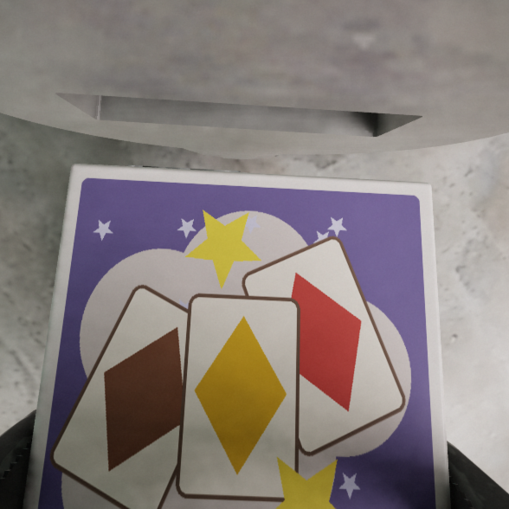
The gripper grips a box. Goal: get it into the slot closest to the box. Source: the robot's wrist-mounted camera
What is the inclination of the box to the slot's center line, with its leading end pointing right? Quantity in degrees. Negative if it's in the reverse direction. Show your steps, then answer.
Leading end at [249, 181]
30 mm back along its center line: [241, 367]
If it were straight, that would be at [240, 358]
The difference has a component of 1.5 px right
At about 6.12 px/mm, that's 1.5 / 6.12 = 0.2 mm
Its rear end leans asin(0.2 / 30) = 0° that way
Final answer: 0

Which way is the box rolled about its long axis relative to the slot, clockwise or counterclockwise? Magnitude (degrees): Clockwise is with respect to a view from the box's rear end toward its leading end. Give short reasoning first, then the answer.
Across its leading end, its midline runs from [90, 173] to [406, 189]
Matched to the slot, that would run from [90, 172] to [405, 190]
So it's rolled about 0°
Final answer: 0°

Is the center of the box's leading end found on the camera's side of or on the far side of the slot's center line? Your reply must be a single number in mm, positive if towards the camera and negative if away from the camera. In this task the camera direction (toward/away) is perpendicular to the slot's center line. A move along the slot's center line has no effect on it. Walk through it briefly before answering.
Leading end at [249, 181], slot at [239, 118]
Gap along the axis ≈ 11.1 mm
Pushed straight in, it lands at [253, 118]
Its miss has a component of 0.1 px towards the camera
Scale that way ≈ 1.23 px/mm
Offset = 0.1 / 1.23 = 0.1 mm
Final answer: 0.1

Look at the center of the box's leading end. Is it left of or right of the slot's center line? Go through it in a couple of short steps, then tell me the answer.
Leading end at [249, 181], slot at [239, 118]
Gap along the axis ≈ 11.1 mm
Pushed straight in, it lands at [253, 118]
Its miss has a component of 14.0 px right
Scale that way ≈ 5.68 px/mm
Offset = 14.0 / 5.68 = 2.5 mm
Final answer: right

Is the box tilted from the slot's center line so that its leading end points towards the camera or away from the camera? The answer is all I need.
away

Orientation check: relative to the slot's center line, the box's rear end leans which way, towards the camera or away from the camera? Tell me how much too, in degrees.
8° towards

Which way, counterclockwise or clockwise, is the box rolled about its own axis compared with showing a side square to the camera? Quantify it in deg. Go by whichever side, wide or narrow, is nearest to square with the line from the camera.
3° clockwise
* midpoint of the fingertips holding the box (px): [239, 435]
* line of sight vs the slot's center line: 78°
